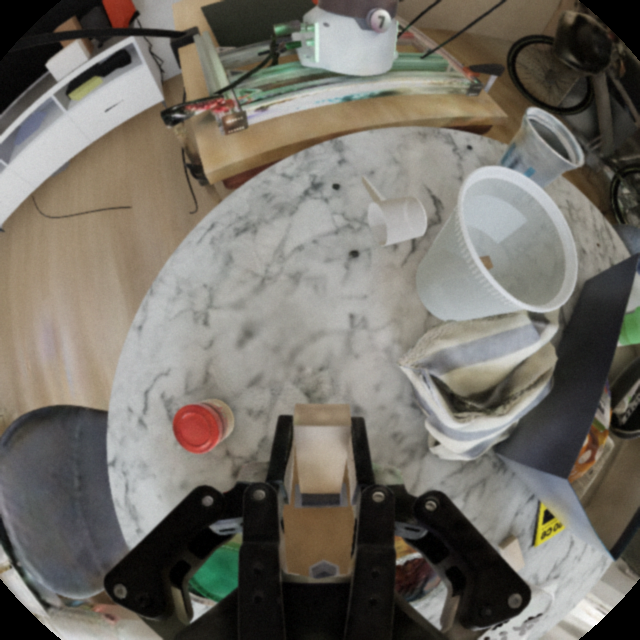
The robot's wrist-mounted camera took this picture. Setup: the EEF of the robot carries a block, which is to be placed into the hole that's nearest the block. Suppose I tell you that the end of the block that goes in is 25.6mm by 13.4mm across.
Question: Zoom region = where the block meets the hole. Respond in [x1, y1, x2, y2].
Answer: [230, 360, 400, 530]
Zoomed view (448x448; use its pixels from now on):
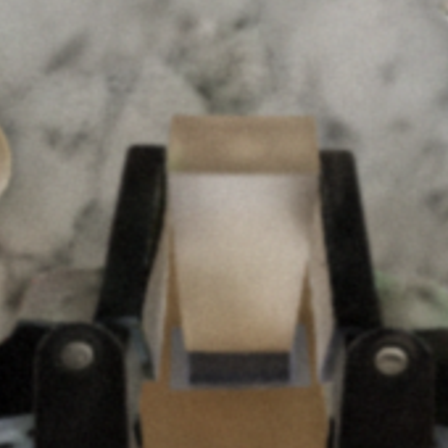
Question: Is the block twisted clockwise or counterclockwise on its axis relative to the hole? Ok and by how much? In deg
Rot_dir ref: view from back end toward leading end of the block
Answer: clockwise, 2 degrees
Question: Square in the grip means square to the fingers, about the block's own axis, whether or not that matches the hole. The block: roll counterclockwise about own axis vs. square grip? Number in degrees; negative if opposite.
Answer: 1
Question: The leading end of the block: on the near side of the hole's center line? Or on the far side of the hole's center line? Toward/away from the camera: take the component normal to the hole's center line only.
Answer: far side
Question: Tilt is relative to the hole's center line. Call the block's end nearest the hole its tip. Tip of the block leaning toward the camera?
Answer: No
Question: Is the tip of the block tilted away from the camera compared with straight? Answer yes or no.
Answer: yes
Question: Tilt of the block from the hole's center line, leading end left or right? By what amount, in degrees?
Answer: left, 1 degree
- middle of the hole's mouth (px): (239, 357)
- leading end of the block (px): (238, 329)
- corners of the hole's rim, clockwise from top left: (184, 333), (292, 329), (297, 380), (183, 384)
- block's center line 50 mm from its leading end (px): (240, 223)
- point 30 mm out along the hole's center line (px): (238, 293)
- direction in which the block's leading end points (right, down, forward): [-0.01, 0.85, 0.53]
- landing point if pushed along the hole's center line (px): (238, 348)
